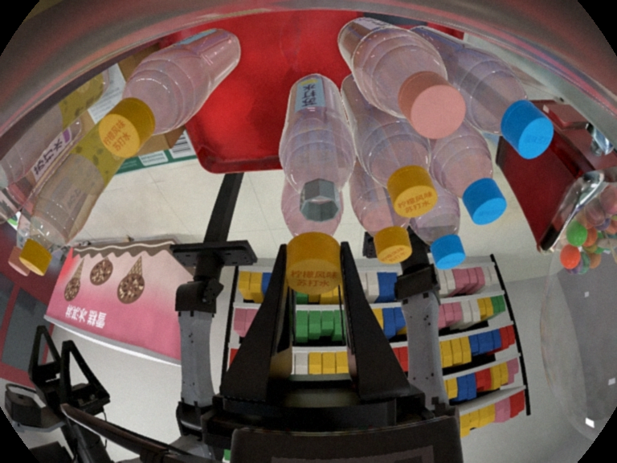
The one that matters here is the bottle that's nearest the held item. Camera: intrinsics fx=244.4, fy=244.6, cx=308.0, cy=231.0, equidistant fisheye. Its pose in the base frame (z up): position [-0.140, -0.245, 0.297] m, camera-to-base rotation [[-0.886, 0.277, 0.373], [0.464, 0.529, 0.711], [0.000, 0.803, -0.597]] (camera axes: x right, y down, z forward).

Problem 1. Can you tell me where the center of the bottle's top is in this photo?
(320, 210)
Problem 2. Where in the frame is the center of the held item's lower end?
(313, 252)
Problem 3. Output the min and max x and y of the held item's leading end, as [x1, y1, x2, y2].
[285, 231, 341, 271]
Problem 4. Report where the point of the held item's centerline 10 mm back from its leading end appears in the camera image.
(313, 266)
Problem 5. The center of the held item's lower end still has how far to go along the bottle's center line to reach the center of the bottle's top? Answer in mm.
29.9 mm
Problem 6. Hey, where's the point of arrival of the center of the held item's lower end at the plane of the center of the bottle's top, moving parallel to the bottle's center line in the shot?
(312, 212)
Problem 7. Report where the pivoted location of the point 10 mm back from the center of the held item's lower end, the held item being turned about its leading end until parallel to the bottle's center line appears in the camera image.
(313, 268)
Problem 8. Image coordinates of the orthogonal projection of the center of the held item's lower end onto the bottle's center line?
(322, 250)
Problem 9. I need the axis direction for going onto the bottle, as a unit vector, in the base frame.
[0.00, 0.00, -1.00]
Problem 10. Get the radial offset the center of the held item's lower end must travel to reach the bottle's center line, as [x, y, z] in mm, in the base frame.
[-5.4, 0.1, 0.0]
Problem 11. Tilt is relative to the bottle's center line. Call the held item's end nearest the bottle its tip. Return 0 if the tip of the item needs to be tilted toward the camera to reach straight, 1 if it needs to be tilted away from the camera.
0
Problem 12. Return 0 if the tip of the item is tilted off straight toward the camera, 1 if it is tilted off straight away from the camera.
1
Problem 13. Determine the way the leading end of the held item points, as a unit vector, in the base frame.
[0.10, 0.20, -0.97]
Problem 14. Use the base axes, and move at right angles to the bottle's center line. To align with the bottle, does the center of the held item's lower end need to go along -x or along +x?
-x
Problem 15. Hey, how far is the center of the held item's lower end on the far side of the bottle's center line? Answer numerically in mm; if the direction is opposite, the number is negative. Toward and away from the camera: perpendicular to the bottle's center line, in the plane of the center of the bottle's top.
2.2
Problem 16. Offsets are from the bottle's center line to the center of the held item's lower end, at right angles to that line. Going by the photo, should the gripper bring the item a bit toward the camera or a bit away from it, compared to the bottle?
A bit toward the camera, 2.2 mm.
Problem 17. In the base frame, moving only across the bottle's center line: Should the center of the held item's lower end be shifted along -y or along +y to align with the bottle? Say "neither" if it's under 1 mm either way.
neither
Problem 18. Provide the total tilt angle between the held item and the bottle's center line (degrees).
13.2
